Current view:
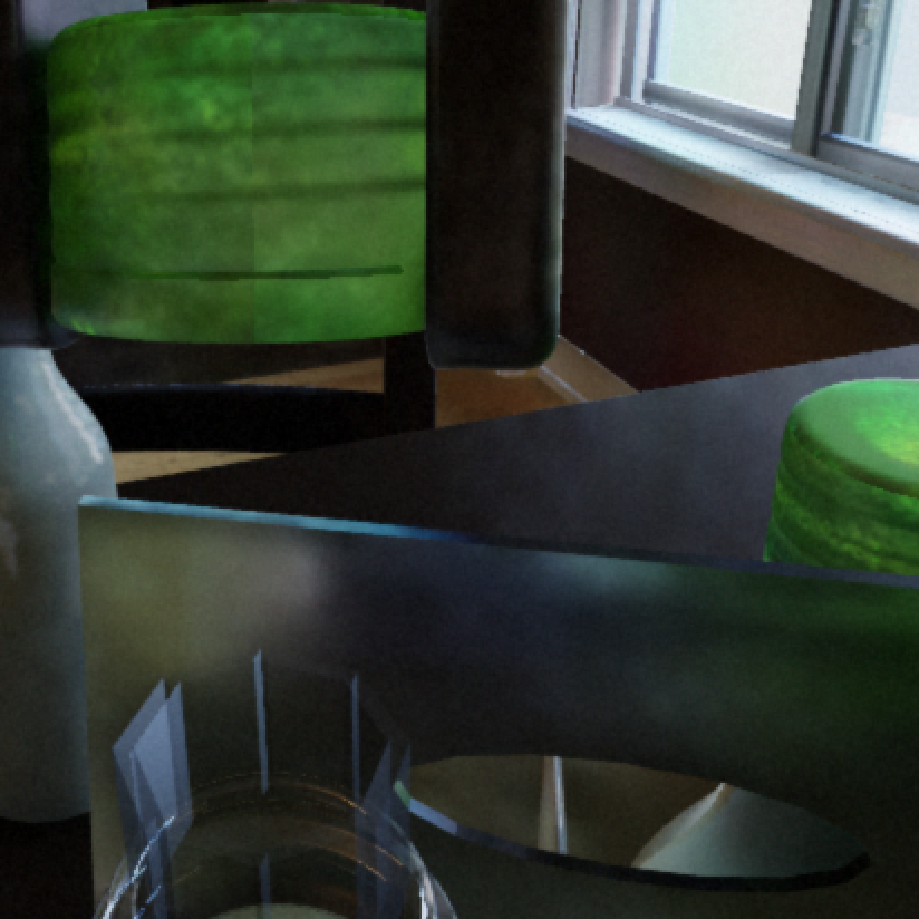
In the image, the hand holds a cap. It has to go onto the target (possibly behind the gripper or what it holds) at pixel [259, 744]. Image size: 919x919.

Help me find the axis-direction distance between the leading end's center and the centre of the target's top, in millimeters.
29.9 mm
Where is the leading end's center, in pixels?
(256, 314)
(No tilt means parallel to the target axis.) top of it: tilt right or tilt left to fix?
left
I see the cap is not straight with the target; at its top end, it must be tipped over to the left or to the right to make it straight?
It must be tipped to the left.
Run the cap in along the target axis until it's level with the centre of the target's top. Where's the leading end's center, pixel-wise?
(276, 687)
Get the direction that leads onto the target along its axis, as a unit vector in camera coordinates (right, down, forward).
[0.07, 0.92, 0.39]
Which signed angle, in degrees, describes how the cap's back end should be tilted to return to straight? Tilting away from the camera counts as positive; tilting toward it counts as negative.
-15°
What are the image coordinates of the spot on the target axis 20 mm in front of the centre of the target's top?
(244, 496)
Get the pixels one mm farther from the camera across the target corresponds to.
10.4
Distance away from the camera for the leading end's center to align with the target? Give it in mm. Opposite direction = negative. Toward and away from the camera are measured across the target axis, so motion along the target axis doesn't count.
-5.8
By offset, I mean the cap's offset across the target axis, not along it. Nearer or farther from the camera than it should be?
farther
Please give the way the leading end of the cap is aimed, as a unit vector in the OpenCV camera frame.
[0.02, 0.99, 0.14]
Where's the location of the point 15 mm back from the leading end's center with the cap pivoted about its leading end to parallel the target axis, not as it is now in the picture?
(243, 77)
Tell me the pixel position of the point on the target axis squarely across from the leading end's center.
(235, 352)
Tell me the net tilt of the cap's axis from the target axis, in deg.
15°
